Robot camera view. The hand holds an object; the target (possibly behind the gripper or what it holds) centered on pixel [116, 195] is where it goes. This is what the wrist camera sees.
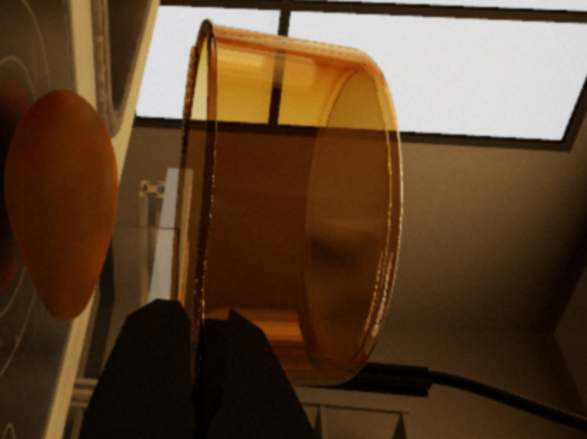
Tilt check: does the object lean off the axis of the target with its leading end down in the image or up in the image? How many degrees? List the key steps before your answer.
Leading end at (186, 200)
30 mm back along its center line: (312, 211)
If it were straight, that would be at (315, 208)
The difference has a component of 2.4 px down in the image
At about 4.28 px/mm, that's 2.4 / 4.28 = 0.6 mm
Its tail end leans asin(0.6 / 30) = 1° that way, so its leading end points up in the image
Final answer: 1° up

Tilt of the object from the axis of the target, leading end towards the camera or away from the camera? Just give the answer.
Towards
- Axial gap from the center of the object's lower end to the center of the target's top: 15.9 mm
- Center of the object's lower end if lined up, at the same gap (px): (185, 199)
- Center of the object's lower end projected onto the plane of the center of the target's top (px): (119, 195)
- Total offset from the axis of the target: 5.7 mm
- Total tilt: 6°
